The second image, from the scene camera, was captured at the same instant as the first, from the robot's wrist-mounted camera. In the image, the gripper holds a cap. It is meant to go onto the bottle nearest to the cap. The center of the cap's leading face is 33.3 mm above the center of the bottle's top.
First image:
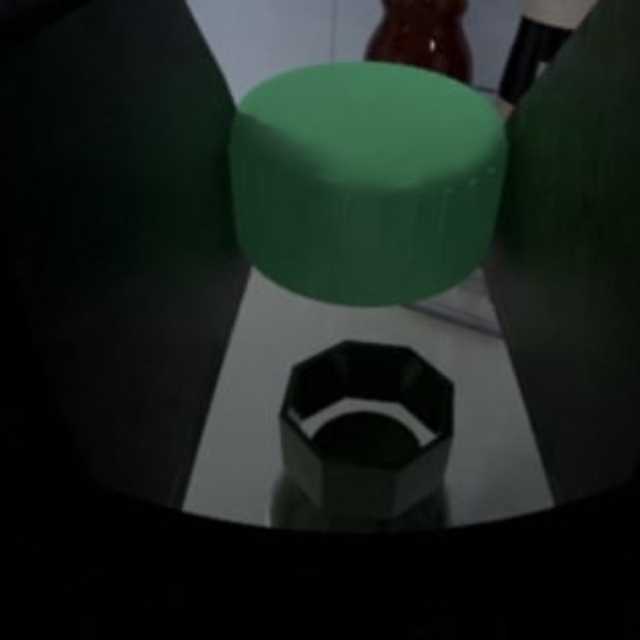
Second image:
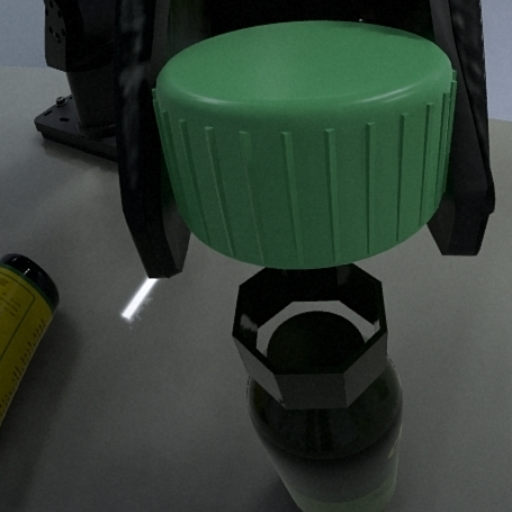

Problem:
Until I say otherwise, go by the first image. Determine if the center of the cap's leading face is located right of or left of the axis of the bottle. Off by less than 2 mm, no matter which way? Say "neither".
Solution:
Left
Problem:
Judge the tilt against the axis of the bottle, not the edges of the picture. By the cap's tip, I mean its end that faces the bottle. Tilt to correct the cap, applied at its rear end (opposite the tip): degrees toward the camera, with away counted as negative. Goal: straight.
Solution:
-4°
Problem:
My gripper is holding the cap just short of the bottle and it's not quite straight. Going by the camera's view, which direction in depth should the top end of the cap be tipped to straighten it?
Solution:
Away from the camera
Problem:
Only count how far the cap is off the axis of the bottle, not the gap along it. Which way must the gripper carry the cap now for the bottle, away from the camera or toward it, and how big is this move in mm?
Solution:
Toward the camera, 3.5 mm.
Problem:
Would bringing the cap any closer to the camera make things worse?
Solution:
No
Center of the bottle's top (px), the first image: [369, 399]
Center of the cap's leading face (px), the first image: [363, 221]
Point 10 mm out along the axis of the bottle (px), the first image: [373, 357]
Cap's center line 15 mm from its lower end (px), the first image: [368, 128]
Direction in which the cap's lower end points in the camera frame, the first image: [-0.06, 0.79, 0.61]
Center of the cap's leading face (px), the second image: [309, 178]
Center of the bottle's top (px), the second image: [308, 308]
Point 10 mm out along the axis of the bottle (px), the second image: [303, 274]
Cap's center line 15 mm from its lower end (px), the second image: [303, 73]
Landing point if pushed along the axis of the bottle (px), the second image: [324, 322]
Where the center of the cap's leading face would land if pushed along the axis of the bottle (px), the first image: [354, 383]
